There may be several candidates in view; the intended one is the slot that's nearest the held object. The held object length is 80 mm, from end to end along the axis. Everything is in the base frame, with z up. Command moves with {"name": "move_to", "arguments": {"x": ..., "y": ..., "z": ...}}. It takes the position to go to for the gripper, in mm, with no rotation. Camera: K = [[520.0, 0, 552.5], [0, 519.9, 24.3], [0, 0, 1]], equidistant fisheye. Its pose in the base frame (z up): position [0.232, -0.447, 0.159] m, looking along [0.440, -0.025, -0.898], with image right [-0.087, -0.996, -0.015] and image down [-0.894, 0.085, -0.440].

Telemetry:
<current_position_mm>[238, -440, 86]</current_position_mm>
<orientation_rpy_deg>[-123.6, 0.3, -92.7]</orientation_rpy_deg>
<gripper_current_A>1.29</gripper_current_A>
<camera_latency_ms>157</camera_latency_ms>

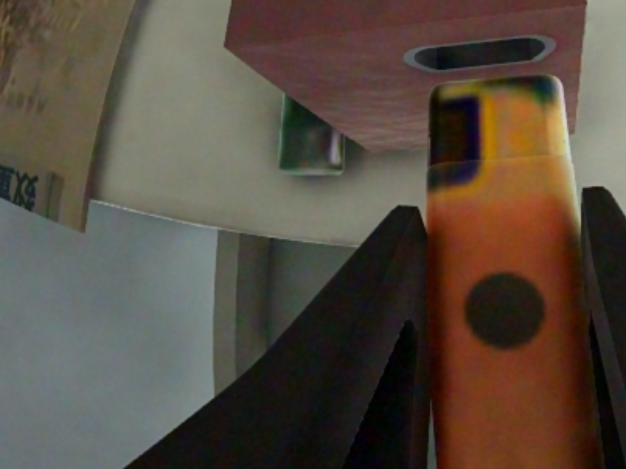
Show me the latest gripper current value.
1.29 A
